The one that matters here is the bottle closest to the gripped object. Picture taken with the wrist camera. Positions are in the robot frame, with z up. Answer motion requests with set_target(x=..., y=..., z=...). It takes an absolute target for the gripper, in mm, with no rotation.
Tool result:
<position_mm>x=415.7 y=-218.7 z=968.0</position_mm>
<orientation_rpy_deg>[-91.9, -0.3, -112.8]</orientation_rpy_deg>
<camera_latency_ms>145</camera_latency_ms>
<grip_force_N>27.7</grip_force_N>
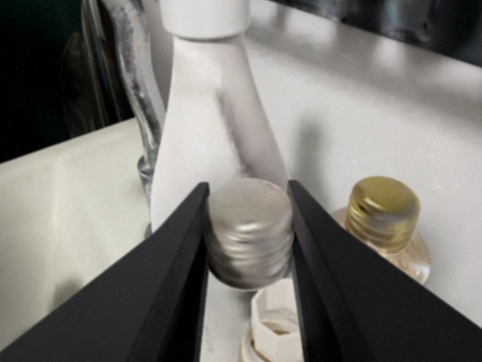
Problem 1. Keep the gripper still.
set_target(x=415.7, y=-218.7, z=968.0)

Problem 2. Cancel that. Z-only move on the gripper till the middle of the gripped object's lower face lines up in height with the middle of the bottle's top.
set_target(x=415.7, y=-218.7, z=949.3)

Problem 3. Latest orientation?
[-91.9, -0.3, -112.8]
